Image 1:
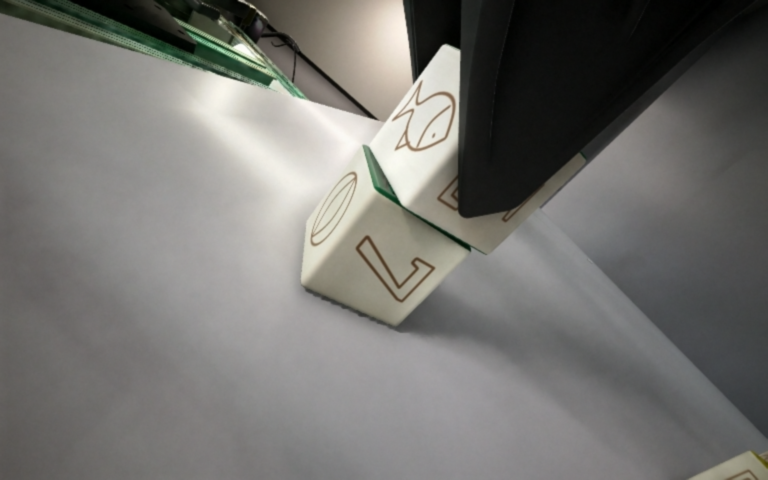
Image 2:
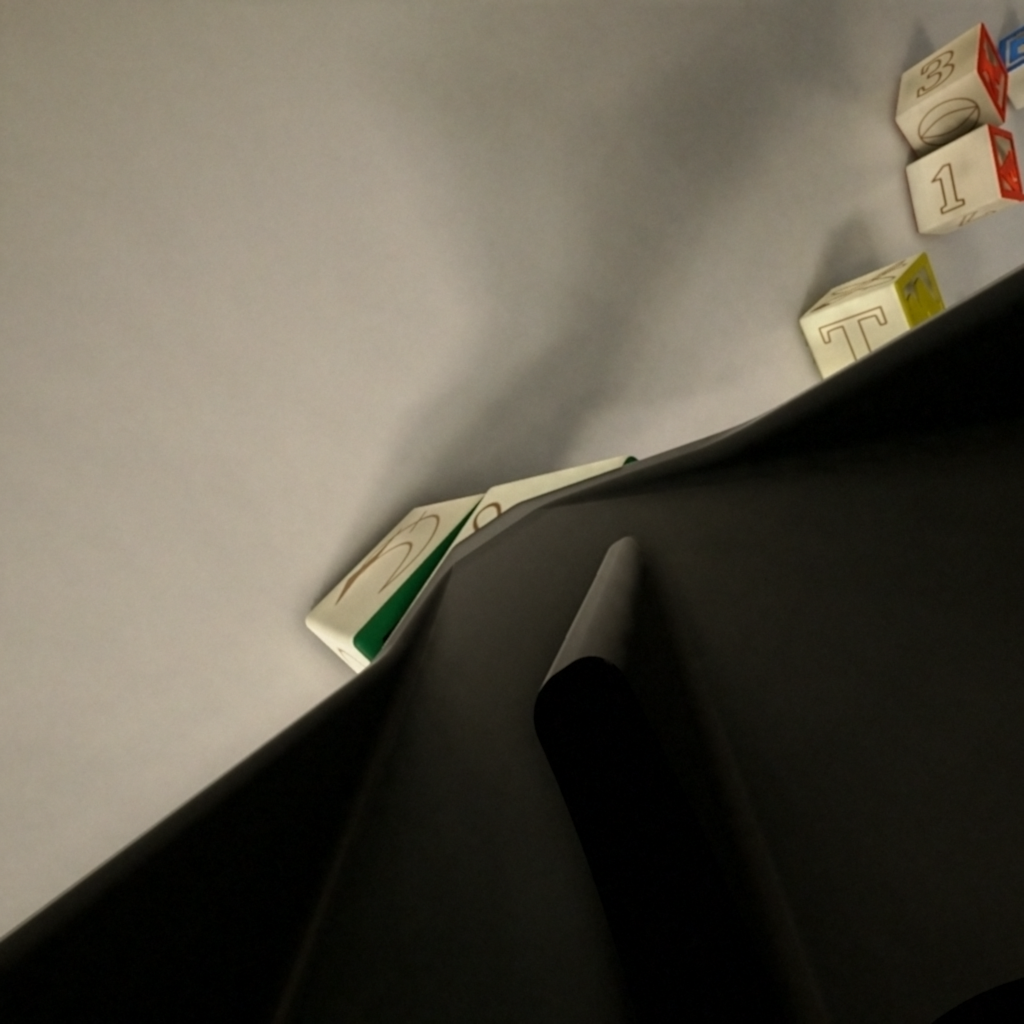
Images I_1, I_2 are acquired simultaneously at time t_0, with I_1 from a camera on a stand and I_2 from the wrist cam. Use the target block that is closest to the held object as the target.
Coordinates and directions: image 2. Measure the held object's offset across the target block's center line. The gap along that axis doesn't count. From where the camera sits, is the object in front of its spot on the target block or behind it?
behind

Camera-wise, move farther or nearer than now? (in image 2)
Nearer

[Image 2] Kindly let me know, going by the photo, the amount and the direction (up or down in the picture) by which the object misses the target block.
Up, 1.6 mm

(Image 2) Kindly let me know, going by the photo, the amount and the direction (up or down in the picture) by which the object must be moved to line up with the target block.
Down, 1.6 mm

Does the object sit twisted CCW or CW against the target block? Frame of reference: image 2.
It sits twisted 9.0° CCW.

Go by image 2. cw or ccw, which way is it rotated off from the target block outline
ccw

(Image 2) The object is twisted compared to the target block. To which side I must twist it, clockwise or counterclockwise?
Clockwise
